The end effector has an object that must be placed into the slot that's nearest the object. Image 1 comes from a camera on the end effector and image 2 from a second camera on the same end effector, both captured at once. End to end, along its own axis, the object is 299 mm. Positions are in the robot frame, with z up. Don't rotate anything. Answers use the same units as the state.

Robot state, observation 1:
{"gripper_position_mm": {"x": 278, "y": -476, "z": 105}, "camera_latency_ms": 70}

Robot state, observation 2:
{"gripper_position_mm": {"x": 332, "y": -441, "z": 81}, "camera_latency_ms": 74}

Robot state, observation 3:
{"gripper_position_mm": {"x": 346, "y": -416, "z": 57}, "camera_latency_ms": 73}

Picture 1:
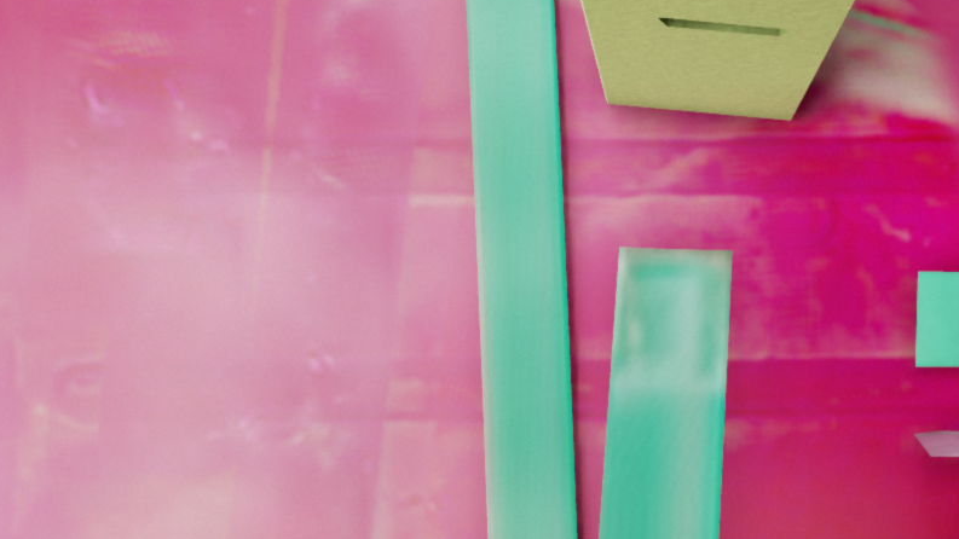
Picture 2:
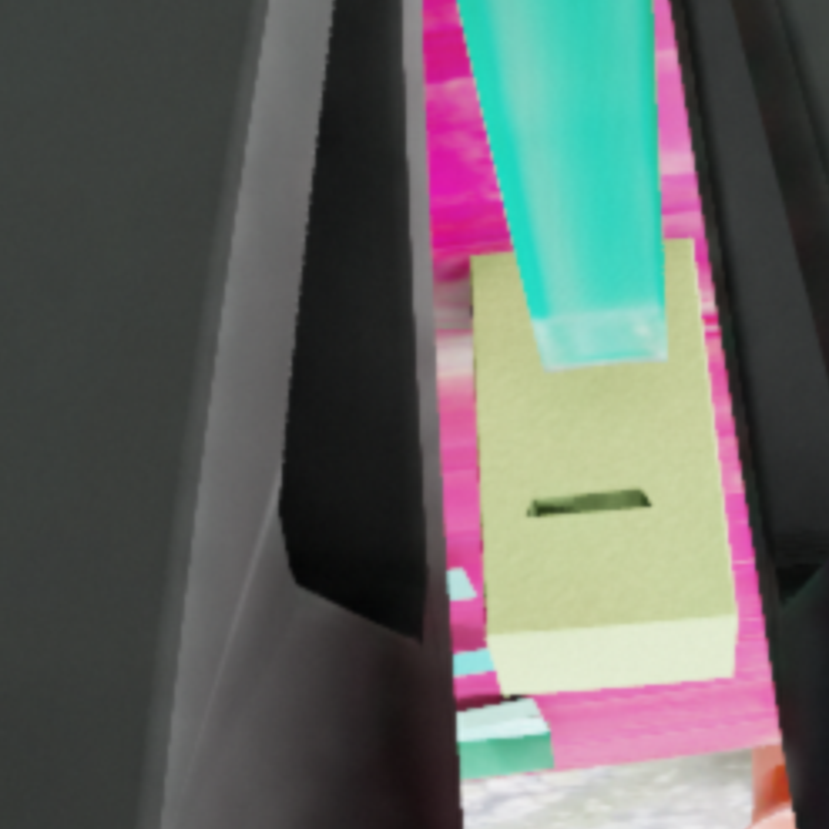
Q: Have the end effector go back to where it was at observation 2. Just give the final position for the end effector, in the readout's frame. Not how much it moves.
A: {"x": 332, "y": -441, "z": 81}
